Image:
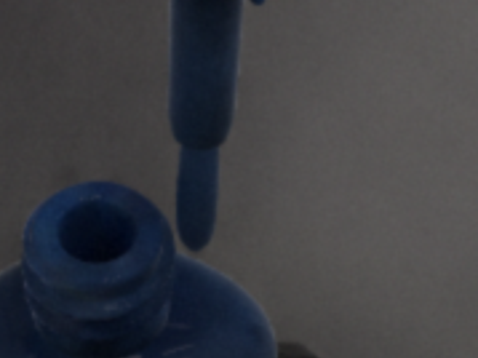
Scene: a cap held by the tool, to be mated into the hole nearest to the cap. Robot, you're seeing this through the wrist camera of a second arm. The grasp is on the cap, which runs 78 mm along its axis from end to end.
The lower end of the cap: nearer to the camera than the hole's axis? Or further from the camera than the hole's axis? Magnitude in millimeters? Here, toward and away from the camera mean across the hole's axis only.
nearer, 2.6 mm
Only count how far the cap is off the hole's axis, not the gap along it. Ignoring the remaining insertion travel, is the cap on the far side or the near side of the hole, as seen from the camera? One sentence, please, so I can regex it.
It is on the near side.
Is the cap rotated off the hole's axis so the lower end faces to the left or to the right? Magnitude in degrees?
0°
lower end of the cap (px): (195, 245)
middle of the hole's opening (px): (96, 230)
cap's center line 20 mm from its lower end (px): (203, 63)
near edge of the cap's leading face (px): (195, 259)
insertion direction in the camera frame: [0.01, 0.59, 0.81]
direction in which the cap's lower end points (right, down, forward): [0.02, 0.61, 0.79]
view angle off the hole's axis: 37°
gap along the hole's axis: 1.7 mm
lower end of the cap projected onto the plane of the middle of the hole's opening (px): (194, 257)
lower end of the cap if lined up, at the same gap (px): (96, 217)
